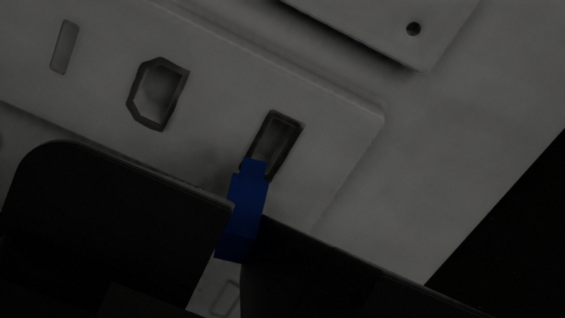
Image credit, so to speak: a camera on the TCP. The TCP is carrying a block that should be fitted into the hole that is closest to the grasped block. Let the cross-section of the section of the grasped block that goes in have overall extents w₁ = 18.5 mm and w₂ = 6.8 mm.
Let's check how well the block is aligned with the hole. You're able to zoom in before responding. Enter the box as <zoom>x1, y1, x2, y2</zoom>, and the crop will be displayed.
<zoom>120, 78, 360, 318</zoom>
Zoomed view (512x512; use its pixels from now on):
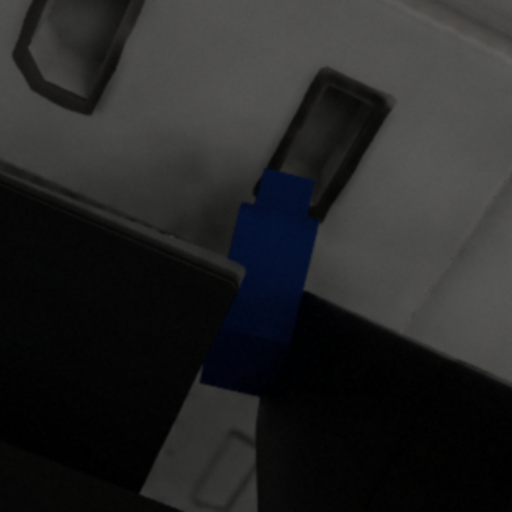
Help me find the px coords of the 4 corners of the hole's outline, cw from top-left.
(327, 83), (377, 107), (315, 210), (268, 189)
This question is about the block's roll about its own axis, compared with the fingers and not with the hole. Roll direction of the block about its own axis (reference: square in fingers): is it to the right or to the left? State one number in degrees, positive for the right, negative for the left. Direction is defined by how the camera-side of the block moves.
-12.7
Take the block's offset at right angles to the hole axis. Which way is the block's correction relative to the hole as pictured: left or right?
Right
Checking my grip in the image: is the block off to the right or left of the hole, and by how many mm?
Left, 4.0 mm
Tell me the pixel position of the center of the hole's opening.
(321, 149)
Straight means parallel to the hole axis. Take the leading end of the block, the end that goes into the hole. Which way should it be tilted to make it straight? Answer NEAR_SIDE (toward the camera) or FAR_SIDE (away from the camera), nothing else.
FAR_SIDE
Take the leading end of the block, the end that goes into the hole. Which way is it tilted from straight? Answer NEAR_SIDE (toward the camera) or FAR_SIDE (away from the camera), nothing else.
NEAR_SIDE
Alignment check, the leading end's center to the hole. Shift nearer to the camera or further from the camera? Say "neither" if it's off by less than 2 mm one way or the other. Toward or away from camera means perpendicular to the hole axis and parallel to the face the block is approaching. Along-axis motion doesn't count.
nearer
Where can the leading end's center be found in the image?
(276, 227)
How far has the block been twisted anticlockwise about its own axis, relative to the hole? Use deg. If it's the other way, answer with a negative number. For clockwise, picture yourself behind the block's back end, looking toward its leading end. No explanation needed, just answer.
14.0
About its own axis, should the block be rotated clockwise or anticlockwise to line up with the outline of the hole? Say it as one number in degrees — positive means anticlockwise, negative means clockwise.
-14.0
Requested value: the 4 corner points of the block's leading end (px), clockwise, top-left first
(264, 167), (315, 180), (288, 283), (240, 271)
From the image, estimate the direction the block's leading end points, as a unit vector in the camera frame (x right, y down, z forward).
[0.10, -0.58, 0.81]
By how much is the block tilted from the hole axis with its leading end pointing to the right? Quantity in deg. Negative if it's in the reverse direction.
1.3
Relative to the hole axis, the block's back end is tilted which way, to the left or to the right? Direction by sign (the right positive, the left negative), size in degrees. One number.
-1.3
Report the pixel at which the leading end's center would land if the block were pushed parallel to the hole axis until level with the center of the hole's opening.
(286, 182)
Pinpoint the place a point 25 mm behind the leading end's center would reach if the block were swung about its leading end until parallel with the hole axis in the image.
(252, 347)
